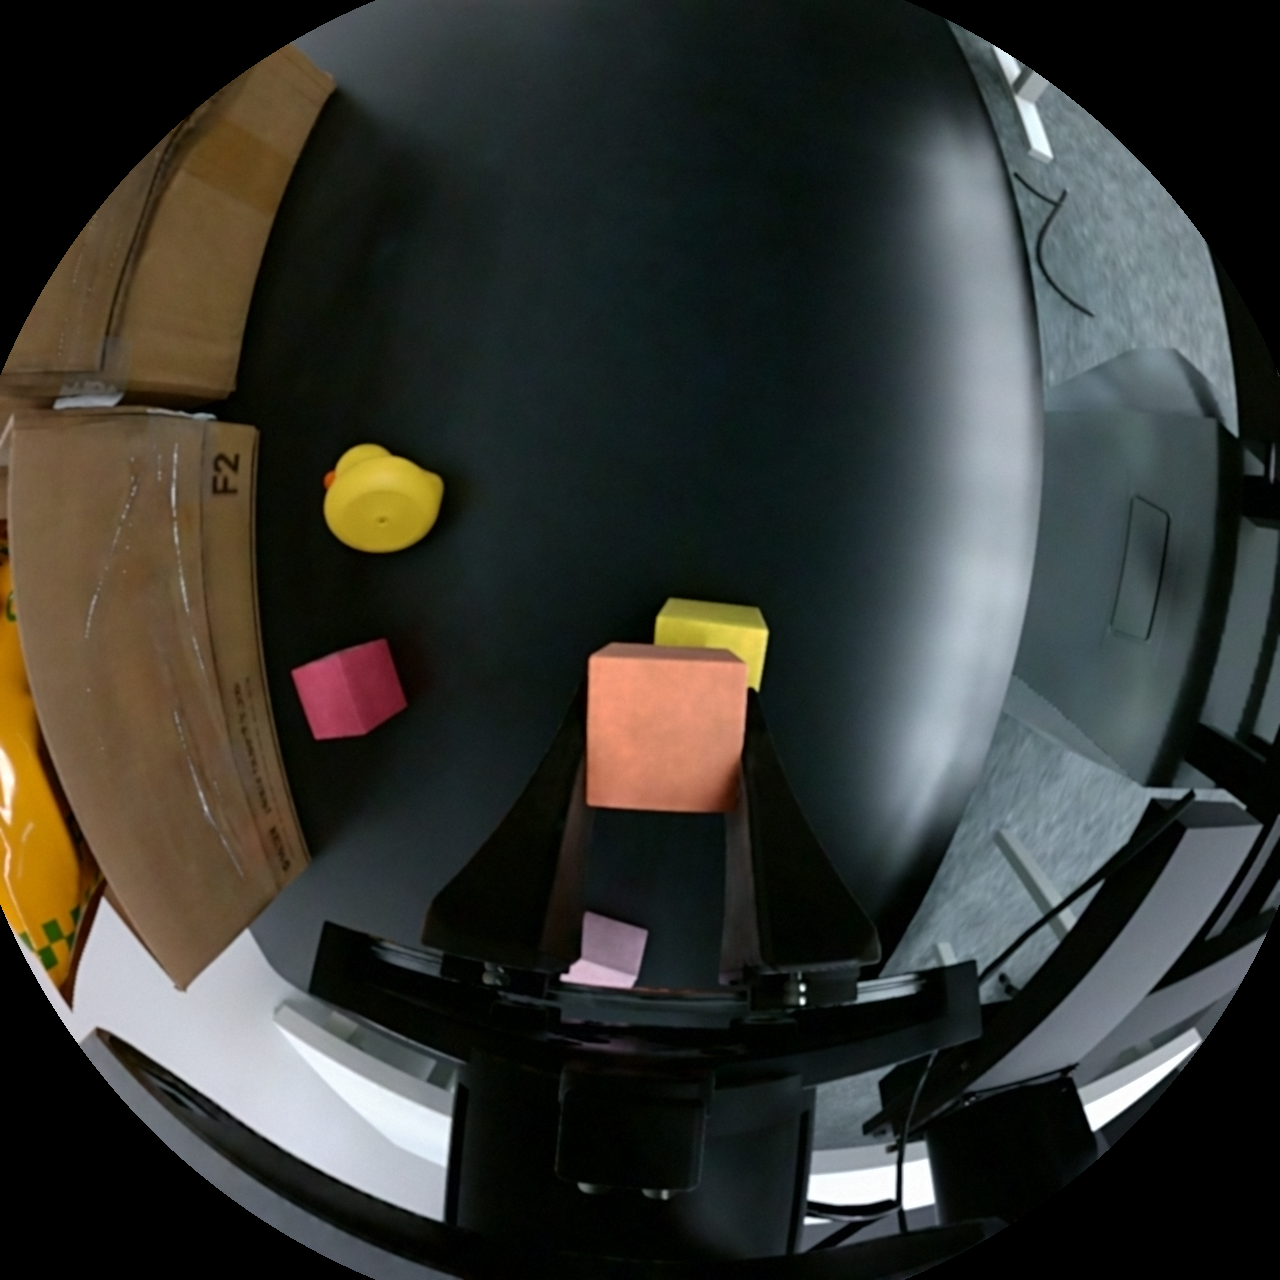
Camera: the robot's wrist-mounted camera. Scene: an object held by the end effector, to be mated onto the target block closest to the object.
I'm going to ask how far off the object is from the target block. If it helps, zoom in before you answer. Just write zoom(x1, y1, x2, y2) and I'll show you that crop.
zoom(530, 470, 840, 780)
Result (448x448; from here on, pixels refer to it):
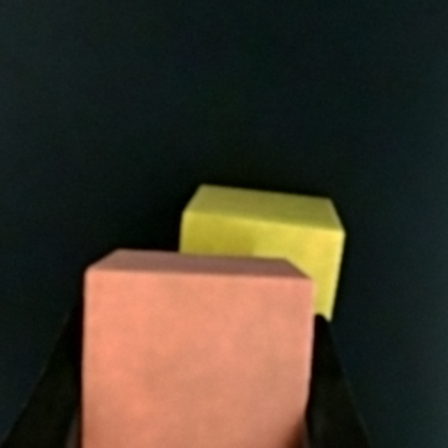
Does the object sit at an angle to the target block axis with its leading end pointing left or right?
Left
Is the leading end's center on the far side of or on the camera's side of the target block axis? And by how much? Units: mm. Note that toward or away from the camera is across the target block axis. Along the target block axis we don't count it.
Far side, 6.7 mm
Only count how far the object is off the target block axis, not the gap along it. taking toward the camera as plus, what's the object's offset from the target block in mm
-6.7 mm
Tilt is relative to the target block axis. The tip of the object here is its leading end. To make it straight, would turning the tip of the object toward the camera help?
Yes
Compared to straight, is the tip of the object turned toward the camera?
No
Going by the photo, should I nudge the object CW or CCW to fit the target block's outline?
Nudge it 4° CW.
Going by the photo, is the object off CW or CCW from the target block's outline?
It's off 4° CCW.
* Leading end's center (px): (197, 340)
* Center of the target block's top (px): (253, 297)
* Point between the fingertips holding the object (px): (197, 337)
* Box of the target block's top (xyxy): [166, 209, 345, 379]
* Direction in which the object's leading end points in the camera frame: [0.06, -0.08, 1.00]
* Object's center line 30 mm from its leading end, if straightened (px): (176, 409)
